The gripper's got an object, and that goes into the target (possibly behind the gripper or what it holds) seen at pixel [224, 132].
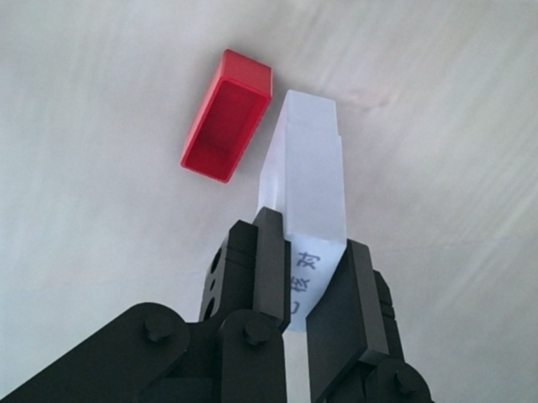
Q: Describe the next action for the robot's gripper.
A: Tilt the object's tail end 4 degrees nearer to the camera, pivoting on its leading end. Turn it 10 degrees clockwise, as seen from its tail end. Shift the object 23.0 mm to the left and 2.0 mm further from the camera. Then push it straight in.
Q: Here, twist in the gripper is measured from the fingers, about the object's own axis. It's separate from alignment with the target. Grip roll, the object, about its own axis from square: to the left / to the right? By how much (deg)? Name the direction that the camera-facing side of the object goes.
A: 10 degrees left
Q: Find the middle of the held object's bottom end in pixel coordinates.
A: (295,140)
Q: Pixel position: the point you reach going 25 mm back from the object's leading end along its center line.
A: (295,190)
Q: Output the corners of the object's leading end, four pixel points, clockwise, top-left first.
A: (288,88), (336,100), (302,186), (259,177)
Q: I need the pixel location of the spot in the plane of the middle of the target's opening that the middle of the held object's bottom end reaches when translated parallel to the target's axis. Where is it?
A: (295,130)
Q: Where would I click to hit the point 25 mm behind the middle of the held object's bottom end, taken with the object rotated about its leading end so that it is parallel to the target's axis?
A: (298,185)
